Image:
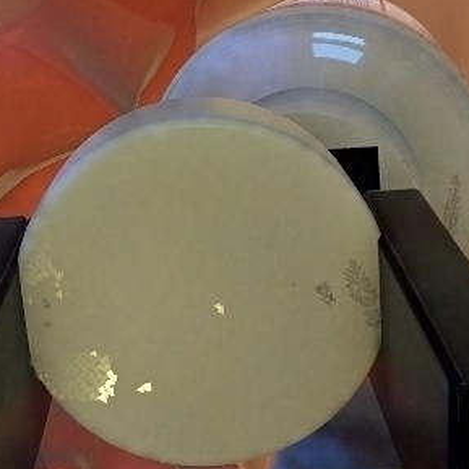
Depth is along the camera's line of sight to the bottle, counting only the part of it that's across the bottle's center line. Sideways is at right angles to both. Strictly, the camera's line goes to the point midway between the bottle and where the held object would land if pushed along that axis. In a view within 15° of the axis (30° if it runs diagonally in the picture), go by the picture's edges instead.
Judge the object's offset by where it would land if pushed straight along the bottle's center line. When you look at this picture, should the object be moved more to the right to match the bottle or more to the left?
right
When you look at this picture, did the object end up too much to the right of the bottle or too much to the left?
left
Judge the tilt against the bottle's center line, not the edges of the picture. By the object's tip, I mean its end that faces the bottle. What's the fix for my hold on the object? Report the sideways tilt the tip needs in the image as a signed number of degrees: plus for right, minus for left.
11°
